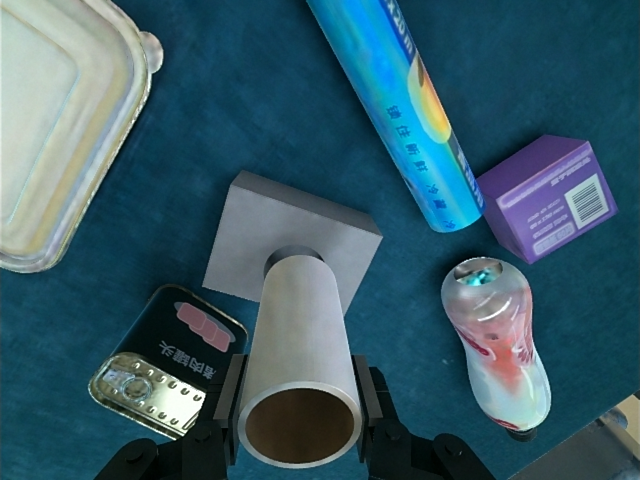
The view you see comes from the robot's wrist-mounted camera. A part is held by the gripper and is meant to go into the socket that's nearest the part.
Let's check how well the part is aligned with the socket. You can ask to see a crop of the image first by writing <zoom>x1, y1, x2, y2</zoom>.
<zoom>100, 110, 470, 480</zoom>
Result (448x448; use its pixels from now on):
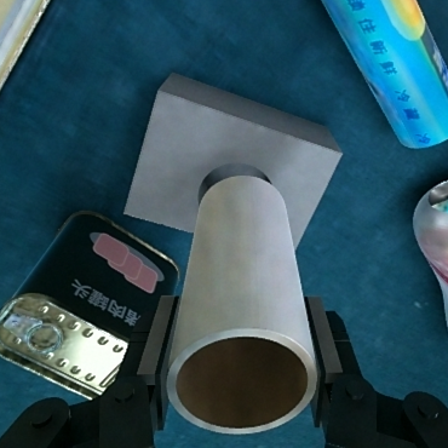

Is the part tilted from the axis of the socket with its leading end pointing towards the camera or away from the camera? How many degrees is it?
away, 0.1 deg

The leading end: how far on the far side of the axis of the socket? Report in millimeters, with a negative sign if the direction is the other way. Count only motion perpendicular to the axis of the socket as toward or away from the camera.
-9.4

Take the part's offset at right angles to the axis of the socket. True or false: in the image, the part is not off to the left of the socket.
True

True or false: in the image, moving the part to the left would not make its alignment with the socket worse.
True
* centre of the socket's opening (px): [236, 198]
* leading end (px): [242, 215]
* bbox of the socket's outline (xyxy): [197, 163, 274, 230]
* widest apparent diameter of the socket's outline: 77 px
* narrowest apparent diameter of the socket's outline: 67 px
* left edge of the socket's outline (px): [197, 197]
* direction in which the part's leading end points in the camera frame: [-0.05, -0.40, 0.92]
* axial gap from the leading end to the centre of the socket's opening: 35.0 mm
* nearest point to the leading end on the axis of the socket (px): [235, 230]
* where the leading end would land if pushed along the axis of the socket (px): [242, 184]
